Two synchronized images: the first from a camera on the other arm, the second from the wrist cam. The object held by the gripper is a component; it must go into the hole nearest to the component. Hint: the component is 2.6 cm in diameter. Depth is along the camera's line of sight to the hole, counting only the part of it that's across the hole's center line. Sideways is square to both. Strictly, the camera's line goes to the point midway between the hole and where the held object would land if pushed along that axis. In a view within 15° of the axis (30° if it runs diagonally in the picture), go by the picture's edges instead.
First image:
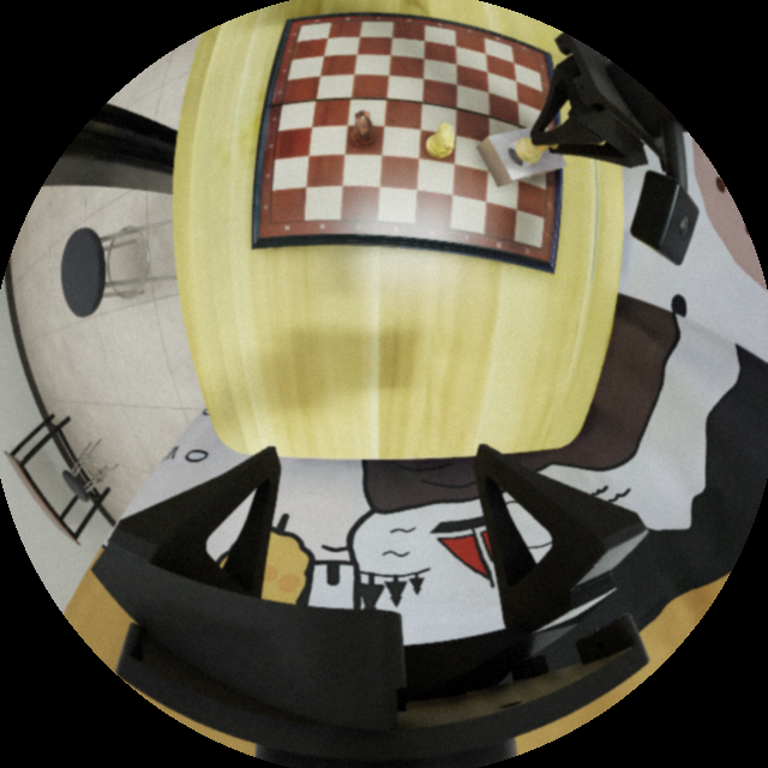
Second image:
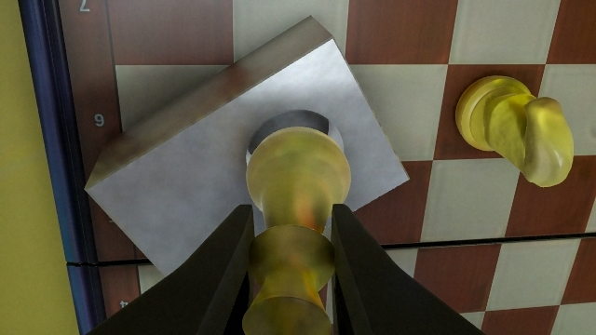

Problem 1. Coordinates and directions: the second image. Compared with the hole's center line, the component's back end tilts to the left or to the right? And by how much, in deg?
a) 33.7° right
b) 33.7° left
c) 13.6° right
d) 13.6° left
d
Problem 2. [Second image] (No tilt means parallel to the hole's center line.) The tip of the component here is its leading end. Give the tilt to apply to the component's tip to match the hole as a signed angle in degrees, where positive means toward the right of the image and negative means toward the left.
-13.6°
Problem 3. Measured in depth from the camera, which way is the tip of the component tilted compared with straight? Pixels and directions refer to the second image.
Toward the camera
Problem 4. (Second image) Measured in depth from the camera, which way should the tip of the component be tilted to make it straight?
Away from the camera
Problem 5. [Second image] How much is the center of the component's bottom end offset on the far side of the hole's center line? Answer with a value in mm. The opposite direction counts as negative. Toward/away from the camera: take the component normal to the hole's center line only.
-0.4
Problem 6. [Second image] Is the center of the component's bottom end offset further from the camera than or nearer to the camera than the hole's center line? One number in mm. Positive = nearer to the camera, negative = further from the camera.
+0.4
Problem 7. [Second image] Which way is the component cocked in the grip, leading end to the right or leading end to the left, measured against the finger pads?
Right
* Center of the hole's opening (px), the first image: [520, 153]
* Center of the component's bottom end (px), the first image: [524, 152]
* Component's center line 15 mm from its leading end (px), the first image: [535, 146]
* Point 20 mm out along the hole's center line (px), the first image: [531, 148]
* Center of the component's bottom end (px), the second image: [299, 167]
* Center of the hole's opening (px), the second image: [295, 156]
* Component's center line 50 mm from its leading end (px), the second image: [286, 324]
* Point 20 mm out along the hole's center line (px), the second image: [308, 190]
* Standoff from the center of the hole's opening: 7.6 mm
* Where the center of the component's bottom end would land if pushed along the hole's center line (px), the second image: [294, 155]
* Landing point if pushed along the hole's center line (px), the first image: [521, 154]
